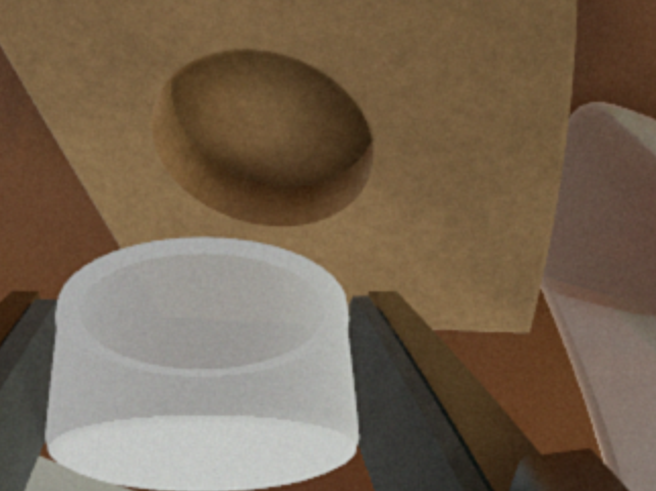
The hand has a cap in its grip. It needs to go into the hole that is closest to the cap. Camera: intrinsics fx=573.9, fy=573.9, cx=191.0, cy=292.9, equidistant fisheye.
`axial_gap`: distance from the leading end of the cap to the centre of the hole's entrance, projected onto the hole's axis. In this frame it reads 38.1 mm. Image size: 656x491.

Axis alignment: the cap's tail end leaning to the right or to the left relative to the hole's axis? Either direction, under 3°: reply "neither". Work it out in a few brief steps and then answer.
Leading end at [202, 322]
20 mm back along its center line: [202, 463]
If it were straight, that would be at [158, 453]
The difference has a component of 44.9 px to the right
At about 8.02 px/mm, that's 44.9 / 8.02 = 5.6 mm
Its tail end leans asin(5.6 / 20) = 16° that way, so its leading end points to the left
Answer: right
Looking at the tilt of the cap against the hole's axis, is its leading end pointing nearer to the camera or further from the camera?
nearer
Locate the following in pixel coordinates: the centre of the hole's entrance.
[259, 148]
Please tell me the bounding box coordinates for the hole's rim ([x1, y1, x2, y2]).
[151, 49, 373, 226]
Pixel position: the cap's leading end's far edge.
[183, 376]
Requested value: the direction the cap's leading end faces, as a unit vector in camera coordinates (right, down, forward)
[0.01, -0.86, 0.50]
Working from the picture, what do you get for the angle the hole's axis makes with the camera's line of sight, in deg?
41°
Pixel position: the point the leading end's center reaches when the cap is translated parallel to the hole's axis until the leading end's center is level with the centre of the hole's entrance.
[258, 148]
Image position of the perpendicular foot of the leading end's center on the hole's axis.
[202, 322]
